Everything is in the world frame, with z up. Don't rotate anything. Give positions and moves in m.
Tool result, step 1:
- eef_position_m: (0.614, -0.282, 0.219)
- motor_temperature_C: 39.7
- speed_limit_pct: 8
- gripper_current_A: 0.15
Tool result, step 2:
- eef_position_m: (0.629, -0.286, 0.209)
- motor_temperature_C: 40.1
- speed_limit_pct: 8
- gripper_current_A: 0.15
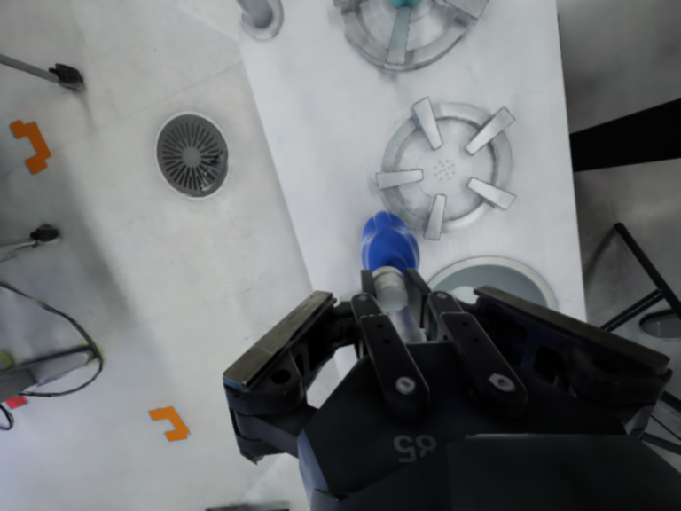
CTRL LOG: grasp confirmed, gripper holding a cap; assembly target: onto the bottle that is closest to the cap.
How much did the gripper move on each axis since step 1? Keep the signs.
(0.015, -0.004, -0.010)
